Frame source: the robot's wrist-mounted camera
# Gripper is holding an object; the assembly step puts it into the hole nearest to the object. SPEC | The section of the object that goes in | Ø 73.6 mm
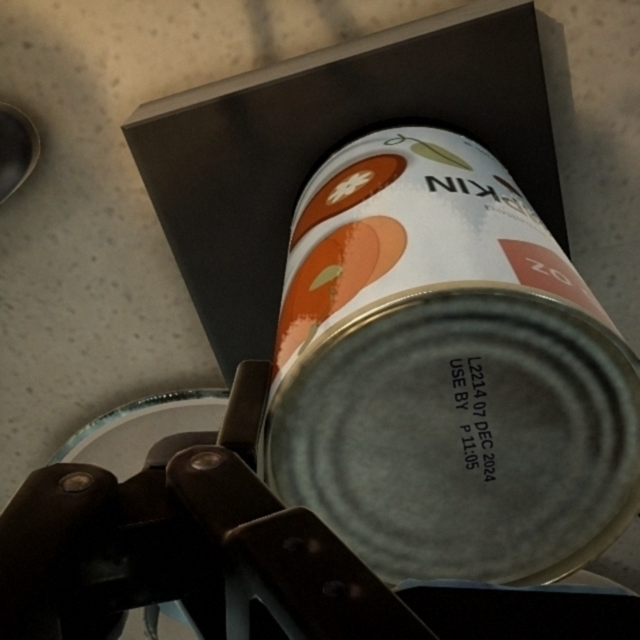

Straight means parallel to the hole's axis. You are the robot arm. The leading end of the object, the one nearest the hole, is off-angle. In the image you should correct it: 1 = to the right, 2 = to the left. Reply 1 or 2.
2

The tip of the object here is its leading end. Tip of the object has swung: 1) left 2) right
2

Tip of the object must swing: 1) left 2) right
1
